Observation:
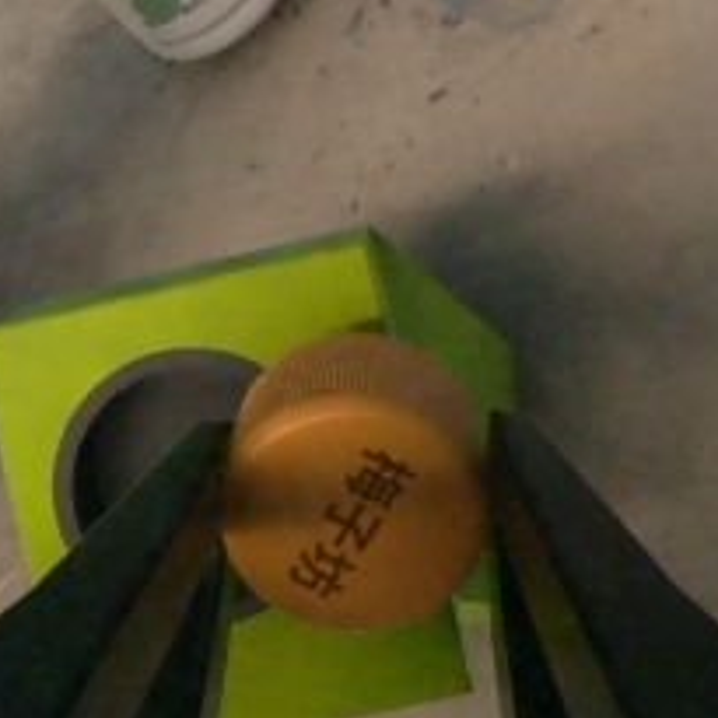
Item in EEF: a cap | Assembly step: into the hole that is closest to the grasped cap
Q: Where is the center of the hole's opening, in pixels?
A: (193, 488)
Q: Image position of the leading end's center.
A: (358, 442)
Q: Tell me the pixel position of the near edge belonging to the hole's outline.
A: (230, 372)
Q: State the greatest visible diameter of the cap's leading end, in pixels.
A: 243 px
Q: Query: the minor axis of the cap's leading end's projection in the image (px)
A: 213 px
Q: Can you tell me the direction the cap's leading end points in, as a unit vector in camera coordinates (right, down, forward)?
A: [0.02, -0.25, 0.97]
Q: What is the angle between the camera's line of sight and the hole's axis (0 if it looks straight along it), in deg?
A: 26°
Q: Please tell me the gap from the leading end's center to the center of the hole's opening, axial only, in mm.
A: 7.7 mm
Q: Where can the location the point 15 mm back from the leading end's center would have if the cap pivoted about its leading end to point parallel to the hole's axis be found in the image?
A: (354, 494)
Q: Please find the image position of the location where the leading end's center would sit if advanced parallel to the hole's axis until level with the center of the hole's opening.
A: (359, 421)
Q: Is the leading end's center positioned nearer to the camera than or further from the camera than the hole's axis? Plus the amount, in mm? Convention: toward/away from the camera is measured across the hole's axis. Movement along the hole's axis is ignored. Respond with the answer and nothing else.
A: nearer, 15.6 mm
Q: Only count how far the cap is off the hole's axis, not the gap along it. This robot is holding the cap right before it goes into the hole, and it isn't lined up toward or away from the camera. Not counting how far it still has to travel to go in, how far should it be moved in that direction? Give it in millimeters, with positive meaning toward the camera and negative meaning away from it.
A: -15.6 mm
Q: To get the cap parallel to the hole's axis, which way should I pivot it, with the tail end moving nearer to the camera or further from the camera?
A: nearer
